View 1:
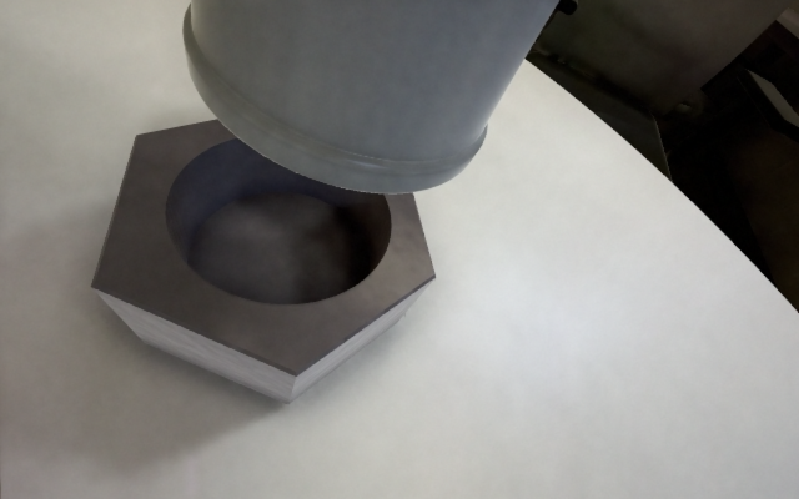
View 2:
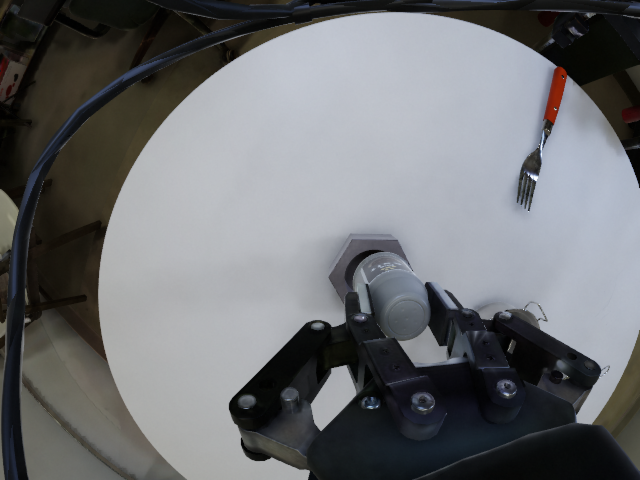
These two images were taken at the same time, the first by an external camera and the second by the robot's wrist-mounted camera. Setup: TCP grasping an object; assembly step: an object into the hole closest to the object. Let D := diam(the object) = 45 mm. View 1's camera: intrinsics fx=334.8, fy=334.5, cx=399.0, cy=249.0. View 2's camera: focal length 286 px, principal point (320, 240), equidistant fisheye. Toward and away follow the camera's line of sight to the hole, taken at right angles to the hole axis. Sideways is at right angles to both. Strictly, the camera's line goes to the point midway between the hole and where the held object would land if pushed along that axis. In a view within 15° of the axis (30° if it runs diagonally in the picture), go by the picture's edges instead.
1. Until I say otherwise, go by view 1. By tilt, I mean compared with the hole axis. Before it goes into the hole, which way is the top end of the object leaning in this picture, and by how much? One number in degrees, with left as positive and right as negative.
-3°

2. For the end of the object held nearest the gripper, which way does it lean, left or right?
right

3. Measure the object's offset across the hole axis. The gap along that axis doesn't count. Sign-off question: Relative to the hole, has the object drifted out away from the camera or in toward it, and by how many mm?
In toward the camera, 1.0 mm

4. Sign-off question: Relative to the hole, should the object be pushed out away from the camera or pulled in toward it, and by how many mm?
Out away from the camera, 1.0 mm

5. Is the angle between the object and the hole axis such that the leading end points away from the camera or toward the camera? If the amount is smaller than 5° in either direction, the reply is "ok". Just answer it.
ok

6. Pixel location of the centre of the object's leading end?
(350, 91)

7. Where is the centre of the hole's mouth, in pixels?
(290, 206)

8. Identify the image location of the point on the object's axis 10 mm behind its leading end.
(367, 27)

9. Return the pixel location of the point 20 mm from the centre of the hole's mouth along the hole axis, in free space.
(296, 140)

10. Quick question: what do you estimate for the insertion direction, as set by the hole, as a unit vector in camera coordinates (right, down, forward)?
[-0.31, 0.53, 0.79]

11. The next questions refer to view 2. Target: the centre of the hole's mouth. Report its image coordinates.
(373, 278)

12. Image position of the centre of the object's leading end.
(382, 281)

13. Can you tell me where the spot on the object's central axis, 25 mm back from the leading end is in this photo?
(389, 291)

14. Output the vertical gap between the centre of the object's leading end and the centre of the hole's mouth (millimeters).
33.3

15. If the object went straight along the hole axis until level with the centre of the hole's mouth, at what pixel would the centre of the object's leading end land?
(376, 269)

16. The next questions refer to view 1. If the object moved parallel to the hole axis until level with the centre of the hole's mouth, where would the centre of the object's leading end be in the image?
(324, 215)
